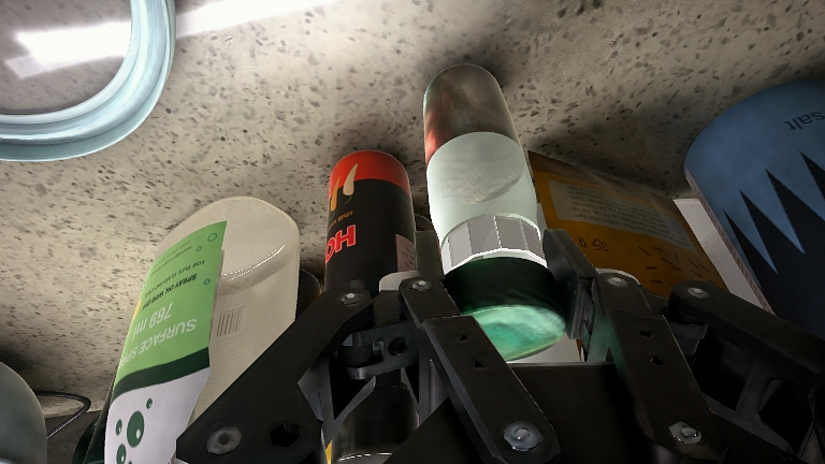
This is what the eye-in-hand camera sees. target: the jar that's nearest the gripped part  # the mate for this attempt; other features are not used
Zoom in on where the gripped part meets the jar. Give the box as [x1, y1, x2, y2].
[380, 190, 570, 380]
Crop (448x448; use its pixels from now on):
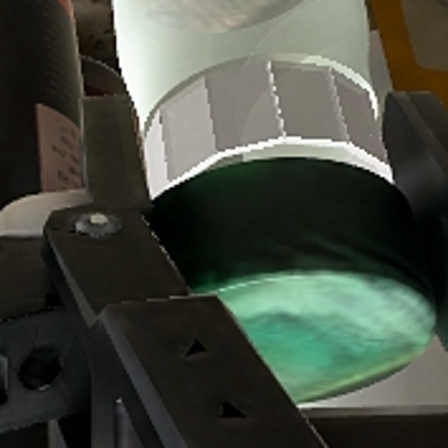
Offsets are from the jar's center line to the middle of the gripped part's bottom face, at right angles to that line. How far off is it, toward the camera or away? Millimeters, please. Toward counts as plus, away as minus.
+2.7 mm
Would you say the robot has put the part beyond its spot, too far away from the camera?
No
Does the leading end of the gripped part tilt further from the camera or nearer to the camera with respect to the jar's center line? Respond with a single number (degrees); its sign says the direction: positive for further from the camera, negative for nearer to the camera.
0
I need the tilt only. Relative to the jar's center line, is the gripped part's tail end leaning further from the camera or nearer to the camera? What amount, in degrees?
0°
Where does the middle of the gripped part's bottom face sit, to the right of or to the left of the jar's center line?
Left
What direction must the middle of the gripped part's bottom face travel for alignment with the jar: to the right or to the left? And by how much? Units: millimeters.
1.8 mm right
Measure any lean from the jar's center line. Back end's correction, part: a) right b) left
a
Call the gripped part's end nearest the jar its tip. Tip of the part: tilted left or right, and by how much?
Right by 2°
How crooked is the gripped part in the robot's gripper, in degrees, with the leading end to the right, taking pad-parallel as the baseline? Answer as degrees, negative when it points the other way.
0
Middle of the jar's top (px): (274,209)
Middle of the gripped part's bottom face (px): (267,238)
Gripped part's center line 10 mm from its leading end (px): (277,300)
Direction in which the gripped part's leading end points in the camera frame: [-0.03, -0.78, 0.62]
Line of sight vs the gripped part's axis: 59°
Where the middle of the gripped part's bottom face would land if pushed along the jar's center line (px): (260,202)
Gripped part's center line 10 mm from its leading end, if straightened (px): (278,299)
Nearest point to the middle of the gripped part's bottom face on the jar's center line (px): (281,245)
